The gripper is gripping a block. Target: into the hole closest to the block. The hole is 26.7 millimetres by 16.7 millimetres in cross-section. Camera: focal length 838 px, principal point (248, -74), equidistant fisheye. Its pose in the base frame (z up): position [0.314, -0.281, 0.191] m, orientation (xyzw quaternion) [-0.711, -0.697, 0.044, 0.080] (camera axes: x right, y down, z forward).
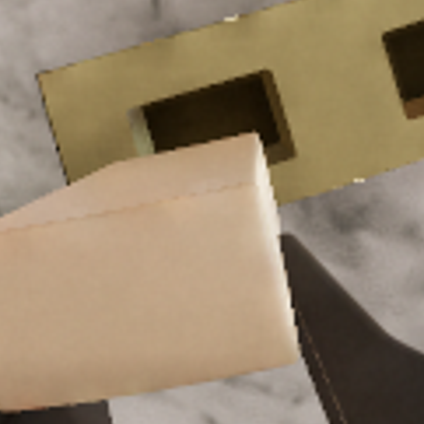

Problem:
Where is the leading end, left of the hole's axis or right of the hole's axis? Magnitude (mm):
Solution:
3 mm left
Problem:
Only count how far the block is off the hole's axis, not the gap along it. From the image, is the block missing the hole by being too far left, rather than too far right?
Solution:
Yes
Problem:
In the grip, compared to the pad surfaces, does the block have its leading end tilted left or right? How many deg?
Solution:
0°
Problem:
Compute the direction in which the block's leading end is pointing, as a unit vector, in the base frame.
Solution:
[0.02, 0.06, -1.00]
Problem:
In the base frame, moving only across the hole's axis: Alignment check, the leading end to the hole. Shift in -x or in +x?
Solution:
-x
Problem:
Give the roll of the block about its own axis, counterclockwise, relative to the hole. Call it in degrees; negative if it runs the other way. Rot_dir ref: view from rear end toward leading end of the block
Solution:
-3
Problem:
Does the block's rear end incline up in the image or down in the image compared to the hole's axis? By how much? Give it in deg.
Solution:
1° up
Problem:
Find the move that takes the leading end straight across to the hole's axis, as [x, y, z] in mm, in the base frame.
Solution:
[-8.9, 3.2, 0.0]
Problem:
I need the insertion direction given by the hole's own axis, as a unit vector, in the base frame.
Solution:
[0.00, 0.00, -1.00]
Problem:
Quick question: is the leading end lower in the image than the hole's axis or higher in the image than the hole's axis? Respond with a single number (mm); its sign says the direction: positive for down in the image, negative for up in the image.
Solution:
9
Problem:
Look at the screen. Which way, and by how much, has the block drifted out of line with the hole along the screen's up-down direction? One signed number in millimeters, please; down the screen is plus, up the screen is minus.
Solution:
+9 mm
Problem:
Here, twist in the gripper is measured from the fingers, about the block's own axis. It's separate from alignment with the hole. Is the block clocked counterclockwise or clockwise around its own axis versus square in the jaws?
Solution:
Clockwise
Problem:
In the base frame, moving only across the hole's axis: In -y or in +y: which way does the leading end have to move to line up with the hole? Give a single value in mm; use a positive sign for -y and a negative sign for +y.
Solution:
-3
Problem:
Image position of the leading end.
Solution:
(193, 192)
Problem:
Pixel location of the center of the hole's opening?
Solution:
(211, 134)
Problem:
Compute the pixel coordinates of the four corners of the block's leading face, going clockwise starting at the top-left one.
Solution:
(109, 163), (257, 131), (278, 218), (130, 250)
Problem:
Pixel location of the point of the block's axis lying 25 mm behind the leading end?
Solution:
(179, 214)
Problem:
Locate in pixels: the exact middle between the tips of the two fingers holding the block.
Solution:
(194, 314)
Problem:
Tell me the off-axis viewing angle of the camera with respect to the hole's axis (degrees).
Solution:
4
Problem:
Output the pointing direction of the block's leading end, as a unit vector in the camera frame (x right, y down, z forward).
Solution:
[0.01, 0.19, 0.98]
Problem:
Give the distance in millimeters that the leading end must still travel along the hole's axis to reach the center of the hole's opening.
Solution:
Hard to tell from nearly end-on: about 5 to 20 mm. A look from the side would help.
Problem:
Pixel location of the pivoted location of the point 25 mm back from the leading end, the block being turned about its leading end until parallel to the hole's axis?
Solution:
(190, 217)
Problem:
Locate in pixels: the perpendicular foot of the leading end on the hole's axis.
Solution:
(211, 138)
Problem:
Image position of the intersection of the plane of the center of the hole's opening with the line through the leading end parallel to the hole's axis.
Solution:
(194, 184)
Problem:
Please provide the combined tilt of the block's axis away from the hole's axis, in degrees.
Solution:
4
